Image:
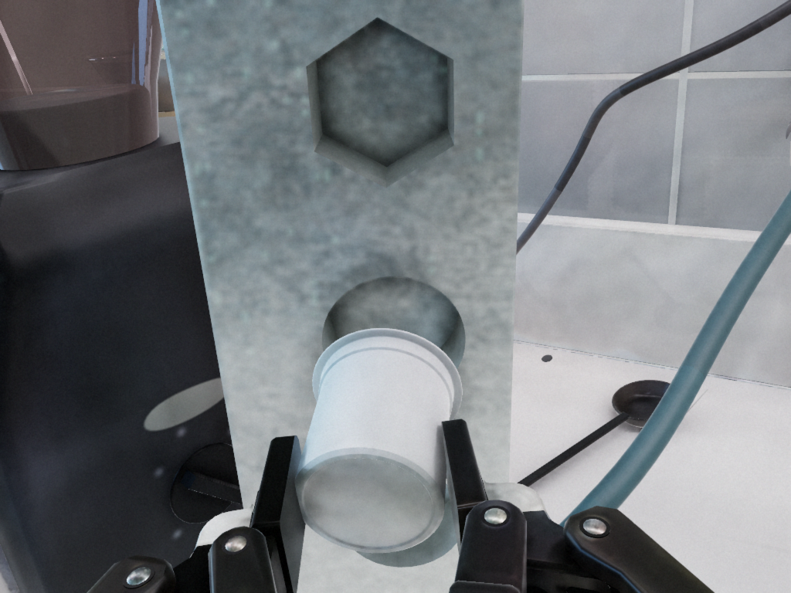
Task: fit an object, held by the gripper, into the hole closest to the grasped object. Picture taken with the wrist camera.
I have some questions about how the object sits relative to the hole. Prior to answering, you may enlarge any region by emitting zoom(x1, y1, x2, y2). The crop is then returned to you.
zoom(250, 250, 580, 580)
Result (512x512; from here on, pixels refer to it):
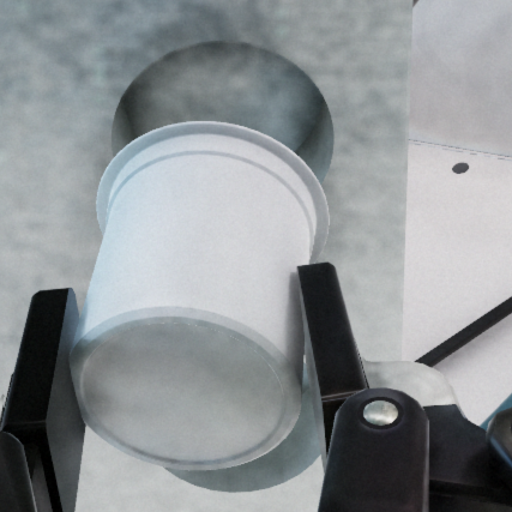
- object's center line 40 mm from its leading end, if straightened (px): x=210, y=344
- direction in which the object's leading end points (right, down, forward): [0.10, -0.53, 0.84]
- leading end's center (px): x=212, y=213
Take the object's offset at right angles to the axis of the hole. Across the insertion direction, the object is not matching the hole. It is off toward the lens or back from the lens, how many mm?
Back from the lens, 6 mm.
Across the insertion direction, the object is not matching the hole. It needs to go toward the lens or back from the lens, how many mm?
Toward the lens, 6 mm.
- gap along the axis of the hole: 17 mm
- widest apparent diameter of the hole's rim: 222 px
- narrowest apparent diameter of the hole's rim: 196 px
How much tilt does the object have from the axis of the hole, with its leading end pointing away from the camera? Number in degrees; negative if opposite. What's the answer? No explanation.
-8.0
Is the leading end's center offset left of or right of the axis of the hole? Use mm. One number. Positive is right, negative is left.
-2
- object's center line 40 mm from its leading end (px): x=186, y=369
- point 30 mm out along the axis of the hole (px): x=222, y=220
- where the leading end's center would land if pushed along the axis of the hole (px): x=213, y=169
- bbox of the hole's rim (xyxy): [112, 41, 333, 237]
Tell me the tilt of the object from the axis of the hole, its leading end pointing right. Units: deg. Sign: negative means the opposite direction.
5.6
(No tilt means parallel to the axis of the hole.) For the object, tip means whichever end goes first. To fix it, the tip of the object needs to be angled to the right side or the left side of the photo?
It needs to be angled to the left side.
